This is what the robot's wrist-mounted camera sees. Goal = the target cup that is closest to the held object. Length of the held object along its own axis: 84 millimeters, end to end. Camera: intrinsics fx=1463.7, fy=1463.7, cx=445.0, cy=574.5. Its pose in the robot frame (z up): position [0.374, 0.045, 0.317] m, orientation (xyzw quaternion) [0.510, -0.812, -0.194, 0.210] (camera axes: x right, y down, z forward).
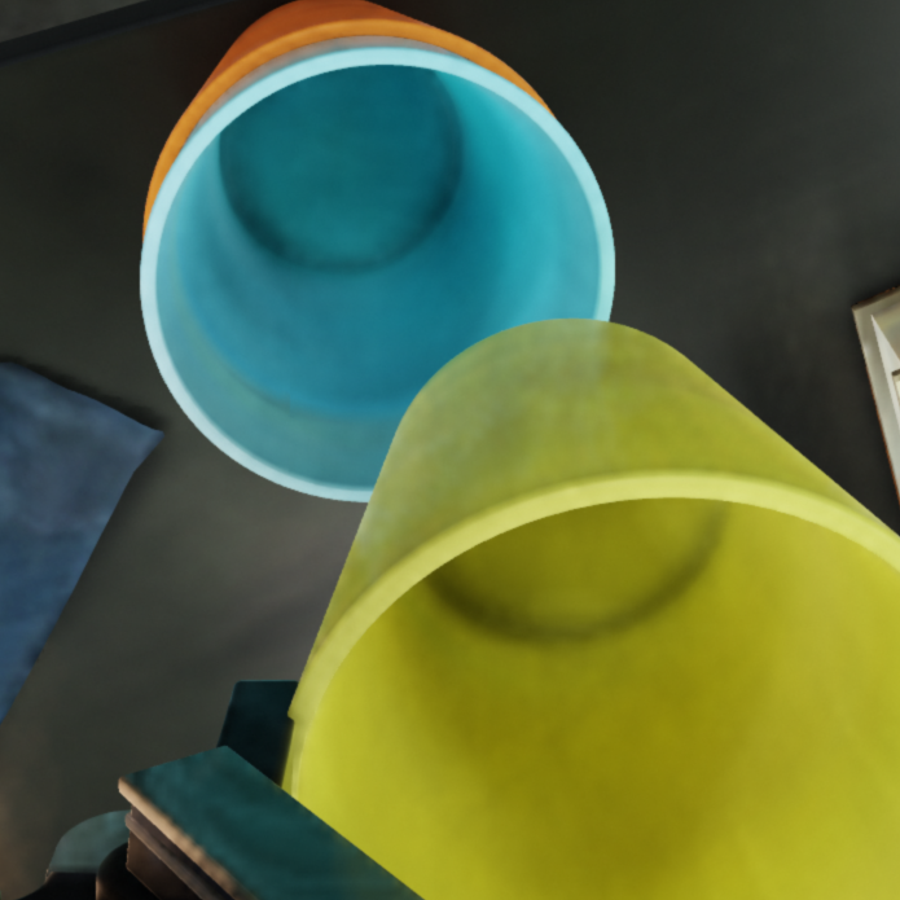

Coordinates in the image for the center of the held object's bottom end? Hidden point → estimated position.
x=562, y=486
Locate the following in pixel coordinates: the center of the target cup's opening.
x=382, y=295
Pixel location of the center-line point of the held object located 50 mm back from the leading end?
x=602, y=650
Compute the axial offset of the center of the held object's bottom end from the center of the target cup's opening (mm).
31.0 mm
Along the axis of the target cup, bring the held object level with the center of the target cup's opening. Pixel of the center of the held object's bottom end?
x=525, y=401
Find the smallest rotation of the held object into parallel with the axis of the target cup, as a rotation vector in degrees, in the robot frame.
[4, -6, 0]
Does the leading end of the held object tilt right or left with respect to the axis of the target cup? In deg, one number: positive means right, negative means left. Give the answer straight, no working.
5
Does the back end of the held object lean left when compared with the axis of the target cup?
Yes
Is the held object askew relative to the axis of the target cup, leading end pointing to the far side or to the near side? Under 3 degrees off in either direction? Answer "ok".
Far side
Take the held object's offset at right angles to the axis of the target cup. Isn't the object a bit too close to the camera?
No
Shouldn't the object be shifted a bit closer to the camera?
Yes
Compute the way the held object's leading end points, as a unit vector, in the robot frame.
[-0.11, -0.07, -0.99]
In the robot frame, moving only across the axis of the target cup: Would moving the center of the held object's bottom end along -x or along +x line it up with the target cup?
+x
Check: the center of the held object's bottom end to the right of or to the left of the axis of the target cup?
Right
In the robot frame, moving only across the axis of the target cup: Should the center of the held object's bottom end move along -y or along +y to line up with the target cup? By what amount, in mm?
+y, 14.2 mm
